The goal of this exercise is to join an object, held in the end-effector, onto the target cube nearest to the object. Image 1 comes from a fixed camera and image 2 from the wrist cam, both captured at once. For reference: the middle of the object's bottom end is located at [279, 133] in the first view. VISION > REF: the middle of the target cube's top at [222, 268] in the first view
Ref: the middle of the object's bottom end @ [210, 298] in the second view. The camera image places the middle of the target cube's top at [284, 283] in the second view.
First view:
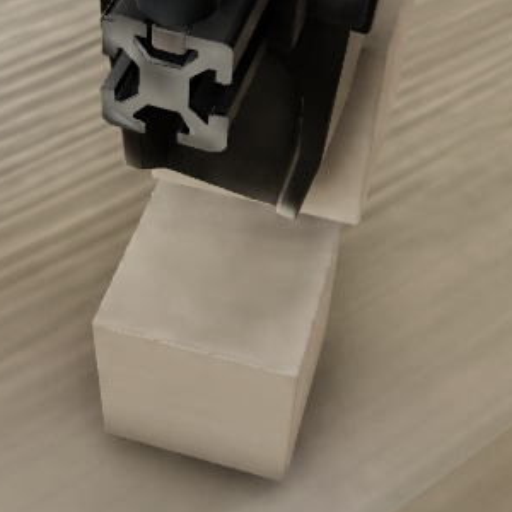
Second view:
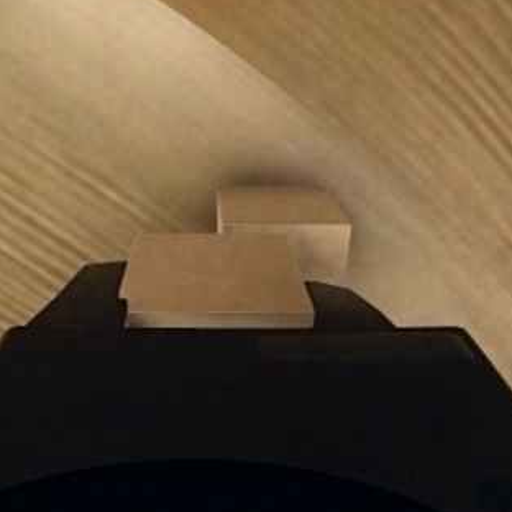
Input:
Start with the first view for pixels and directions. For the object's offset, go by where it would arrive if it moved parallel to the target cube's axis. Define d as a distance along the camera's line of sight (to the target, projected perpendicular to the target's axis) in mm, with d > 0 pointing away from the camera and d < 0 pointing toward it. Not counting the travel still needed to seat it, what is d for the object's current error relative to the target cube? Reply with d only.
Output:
16

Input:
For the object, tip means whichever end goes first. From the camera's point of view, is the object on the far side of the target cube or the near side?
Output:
The far side

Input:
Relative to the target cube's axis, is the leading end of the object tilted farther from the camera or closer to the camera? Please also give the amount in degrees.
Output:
0°

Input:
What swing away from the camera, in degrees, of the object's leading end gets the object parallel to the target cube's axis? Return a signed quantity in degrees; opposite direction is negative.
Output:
0

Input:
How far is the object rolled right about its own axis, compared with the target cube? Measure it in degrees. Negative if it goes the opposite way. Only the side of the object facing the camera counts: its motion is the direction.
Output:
-1

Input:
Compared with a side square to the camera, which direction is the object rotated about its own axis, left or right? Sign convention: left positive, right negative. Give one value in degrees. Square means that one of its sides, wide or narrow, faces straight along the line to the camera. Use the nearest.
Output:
+12

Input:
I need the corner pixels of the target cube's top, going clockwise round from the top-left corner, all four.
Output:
[158, 177], [344, 218], [299, 377], [89, 323]

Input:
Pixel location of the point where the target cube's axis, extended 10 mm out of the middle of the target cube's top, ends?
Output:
[224, 220]

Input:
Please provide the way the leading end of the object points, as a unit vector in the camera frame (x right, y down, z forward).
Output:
[0.00, 0.69, 0.72]

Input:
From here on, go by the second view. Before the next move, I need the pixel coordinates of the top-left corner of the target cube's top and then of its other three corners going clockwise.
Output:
[221, 224], [352, 224], [338, 334], [221, 337]

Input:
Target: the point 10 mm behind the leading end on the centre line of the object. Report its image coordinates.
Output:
[211, 325]

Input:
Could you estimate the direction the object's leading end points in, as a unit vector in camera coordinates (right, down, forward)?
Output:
[-0.01, -0.50, 0.86]

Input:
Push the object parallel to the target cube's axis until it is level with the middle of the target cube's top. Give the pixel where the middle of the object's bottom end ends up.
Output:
[209, 271]

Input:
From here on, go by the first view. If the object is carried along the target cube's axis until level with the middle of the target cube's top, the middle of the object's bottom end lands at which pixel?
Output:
[275, 189]

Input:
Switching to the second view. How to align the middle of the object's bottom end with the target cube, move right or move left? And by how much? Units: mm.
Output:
16 mm right

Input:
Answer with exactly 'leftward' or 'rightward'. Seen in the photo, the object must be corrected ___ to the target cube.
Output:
rightward
